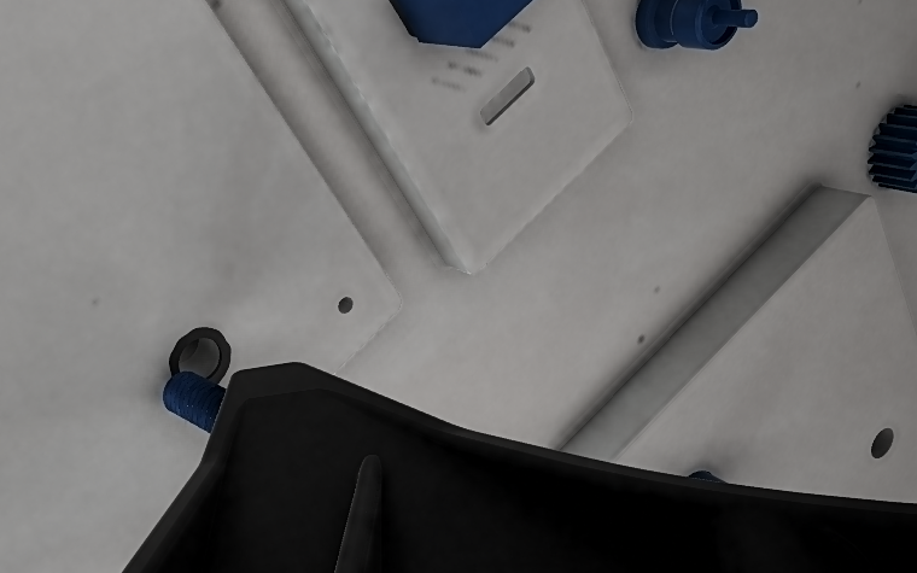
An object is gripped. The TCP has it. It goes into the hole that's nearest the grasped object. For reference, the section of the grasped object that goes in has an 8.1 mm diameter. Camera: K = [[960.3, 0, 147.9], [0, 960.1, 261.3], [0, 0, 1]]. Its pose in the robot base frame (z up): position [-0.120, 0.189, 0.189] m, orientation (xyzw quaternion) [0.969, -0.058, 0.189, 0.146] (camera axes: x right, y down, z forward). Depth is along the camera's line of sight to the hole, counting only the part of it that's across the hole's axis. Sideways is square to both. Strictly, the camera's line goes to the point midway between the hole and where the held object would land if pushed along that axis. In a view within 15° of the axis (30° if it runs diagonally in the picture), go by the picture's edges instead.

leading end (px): (180, 391)
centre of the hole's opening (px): (200, 360)
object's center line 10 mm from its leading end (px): (214, 408)
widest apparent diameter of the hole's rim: 48 px
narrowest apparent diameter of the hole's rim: 39 px
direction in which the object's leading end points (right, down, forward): [-0.57, -0.19, 0.80]
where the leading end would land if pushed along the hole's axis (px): (172, 383)
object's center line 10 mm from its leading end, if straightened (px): (204, 413)

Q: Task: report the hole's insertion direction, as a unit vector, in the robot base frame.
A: [0.00, 0.00, -1.00]

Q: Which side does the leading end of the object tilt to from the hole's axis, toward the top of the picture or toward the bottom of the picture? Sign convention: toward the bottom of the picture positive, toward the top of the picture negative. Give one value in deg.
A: +10.3

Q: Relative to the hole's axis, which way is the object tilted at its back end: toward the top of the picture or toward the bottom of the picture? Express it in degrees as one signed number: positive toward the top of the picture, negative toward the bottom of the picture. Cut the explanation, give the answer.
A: +10.3

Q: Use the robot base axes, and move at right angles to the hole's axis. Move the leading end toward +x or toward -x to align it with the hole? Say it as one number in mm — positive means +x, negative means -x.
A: +5.9

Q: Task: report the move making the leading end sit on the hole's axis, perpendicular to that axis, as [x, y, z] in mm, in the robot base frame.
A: [5.9, 3.4, 0.0]

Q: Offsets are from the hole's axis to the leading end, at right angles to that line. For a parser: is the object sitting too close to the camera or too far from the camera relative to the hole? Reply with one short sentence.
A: It is too close to the camera.

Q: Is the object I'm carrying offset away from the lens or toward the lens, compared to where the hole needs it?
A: It's offset toward the lens.

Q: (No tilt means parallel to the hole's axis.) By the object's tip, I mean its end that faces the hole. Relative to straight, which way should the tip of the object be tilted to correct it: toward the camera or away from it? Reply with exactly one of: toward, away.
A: away

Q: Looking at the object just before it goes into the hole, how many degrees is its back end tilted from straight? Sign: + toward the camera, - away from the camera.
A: -6.9°

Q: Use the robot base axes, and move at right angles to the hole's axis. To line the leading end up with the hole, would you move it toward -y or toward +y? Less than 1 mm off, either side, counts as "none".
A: +y
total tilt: 12.4 degrees
